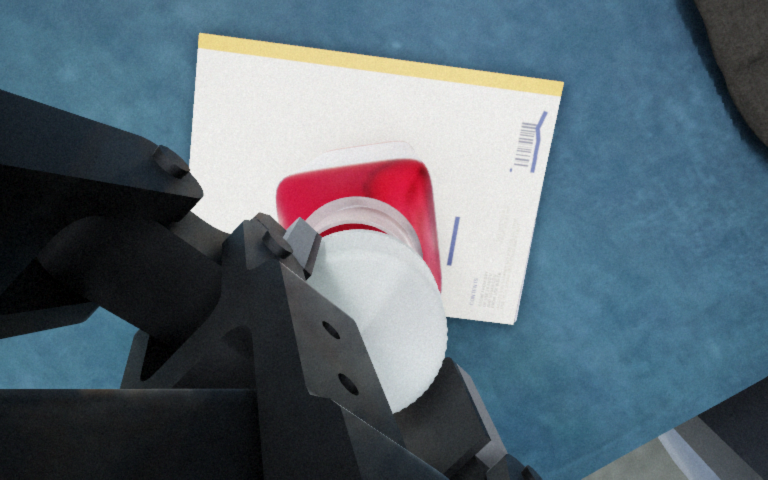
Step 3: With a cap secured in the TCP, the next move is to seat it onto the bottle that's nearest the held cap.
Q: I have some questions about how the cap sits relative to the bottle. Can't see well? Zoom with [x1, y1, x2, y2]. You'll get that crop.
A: [180, 160, 480, 460]
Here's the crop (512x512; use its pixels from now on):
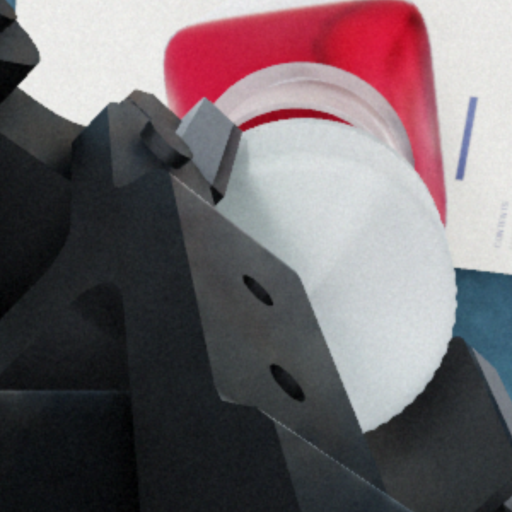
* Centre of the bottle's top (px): x=296, y=208

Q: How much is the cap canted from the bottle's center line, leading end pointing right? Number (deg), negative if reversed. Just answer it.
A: 0
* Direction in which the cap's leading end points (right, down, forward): [-0.01, -0.24, 0.97]
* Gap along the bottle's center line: 14.1 mm

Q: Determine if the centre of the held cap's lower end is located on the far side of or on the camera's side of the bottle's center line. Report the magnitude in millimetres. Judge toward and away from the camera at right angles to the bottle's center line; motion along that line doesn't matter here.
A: 2.5 mm to the far side

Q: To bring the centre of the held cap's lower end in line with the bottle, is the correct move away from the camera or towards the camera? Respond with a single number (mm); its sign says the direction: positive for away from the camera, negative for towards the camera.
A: -2.5
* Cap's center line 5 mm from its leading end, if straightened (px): x=303, y=268
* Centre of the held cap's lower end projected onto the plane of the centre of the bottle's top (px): x=308, y=225
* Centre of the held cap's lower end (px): x=304, y=255

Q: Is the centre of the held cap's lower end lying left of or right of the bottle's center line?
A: Right

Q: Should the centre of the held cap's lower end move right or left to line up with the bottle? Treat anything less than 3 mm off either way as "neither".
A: neither
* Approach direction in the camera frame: [0.00, -0.22, 0.97]

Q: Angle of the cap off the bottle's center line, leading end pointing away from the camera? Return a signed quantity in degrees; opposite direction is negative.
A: -1
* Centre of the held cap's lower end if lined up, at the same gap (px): x=292, y=237
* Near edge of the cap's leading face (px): x=324, y=118
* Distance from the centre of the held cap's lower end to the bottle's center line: 3.4 mm
